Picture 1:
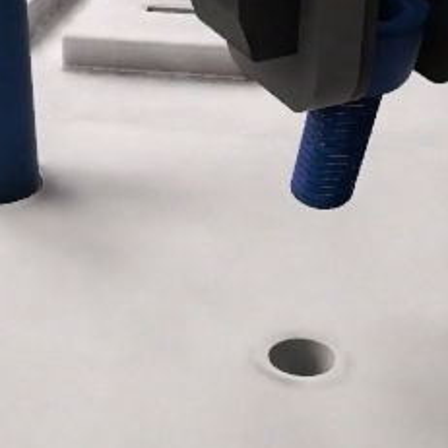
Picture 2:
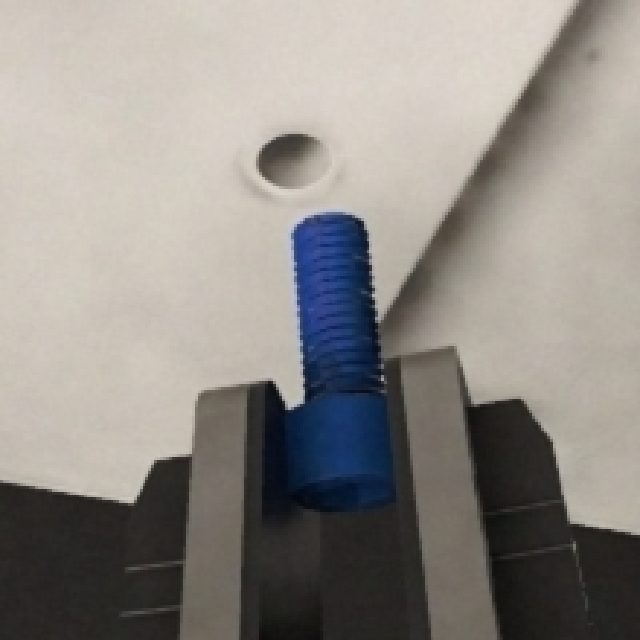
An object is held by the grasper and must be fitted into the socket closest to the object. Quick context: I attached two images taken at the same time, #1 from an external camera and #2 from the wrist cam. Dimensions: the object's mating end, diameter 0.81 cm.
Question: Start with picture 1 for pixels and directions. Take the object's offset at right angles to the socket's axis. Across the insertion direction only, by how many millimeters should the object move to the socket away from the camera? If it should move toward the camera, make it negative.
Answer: -8.9 mm
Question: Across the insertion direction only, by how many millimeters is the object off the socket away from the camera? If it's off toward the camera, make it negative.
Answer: +8.9 mm
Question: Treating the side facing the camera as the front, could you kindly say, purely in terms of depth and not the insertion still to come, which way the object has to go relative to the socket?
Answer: Toward the front
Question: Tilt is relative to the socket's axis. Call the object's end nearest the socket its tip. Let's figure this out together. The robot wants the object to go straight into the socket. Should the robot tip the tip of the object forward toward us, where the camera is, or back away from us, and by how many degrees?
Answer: Forward toward us, 17 degrees.
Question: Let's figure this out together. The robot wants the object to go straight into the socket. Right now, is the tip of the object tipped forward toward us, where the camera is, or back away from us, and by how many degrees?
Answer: Back away from us, 17 degrees.
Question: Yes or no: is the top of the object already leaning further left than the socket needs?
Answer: no
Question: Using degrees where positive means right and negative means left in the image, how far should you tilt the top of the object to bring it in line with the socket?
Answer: -7°
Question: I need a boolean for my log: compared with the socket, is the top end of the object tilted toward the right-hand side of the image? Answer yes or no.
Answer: yes
